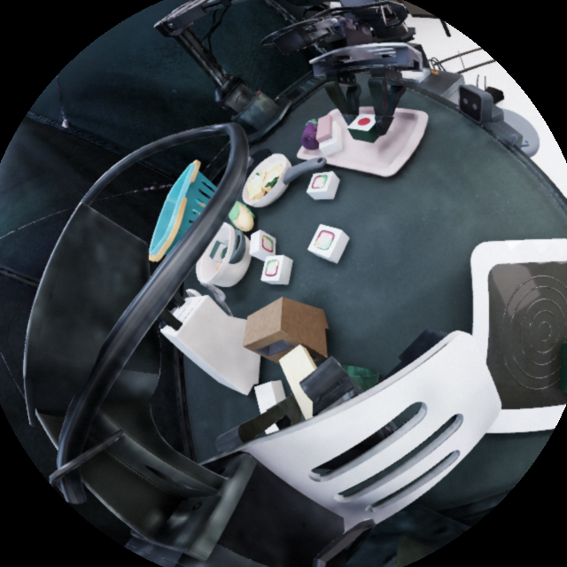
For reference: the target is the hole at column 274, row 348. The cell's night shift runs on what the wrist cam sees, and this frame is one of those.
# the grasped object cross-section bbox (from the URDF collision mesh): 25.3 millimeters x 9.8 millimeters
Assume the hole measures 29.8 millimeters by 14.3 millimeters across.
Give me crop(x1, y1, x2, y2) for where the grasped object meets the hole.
crop(240, 310, 360, 430)
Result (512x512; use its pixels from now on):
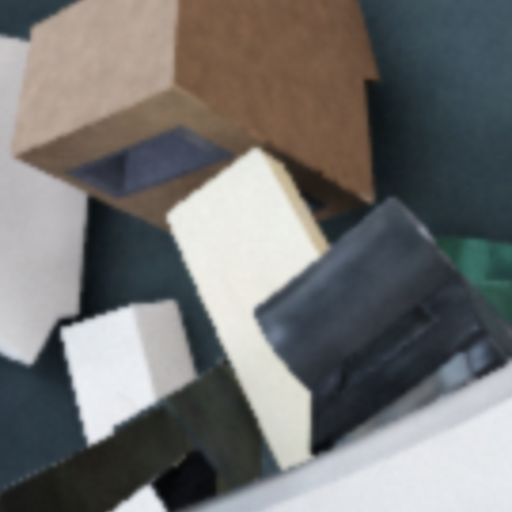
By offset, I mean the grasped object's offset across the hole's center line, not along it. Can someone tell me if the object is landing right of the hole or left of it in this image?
It's landing right of it.
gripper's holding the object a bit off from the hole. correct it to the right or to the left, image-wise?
to the left
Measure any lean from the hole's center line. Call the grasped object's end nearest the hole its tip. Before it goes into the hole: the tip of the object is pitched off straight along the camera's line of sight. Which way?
Away from the lens
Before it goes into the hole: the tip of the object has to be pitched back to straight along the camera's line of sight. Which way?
Toward the lens
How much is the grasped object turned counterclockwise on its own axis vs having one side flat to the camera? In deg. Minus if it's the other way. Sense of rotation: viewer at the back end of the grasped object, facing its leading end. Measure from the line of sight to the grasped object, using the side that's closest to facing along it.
20
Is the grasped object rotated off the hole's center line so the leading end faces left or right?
left
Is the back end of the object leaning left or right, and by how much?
Right, 22°
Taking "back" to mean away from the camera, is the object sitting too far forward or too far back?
too far forward
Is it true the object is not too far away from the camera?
Yes
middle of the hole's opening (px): (147, 165)
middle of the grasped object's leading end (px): (222, 187)
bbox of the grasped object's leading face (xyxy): [164, 145, 280, 226]
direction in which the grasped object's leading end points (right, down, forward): [-0.34, -0.54, 0.77]
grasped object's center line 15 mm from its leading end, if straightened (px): (221, 252)
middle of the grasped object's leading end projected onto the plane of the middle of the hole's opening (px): (223, 155)
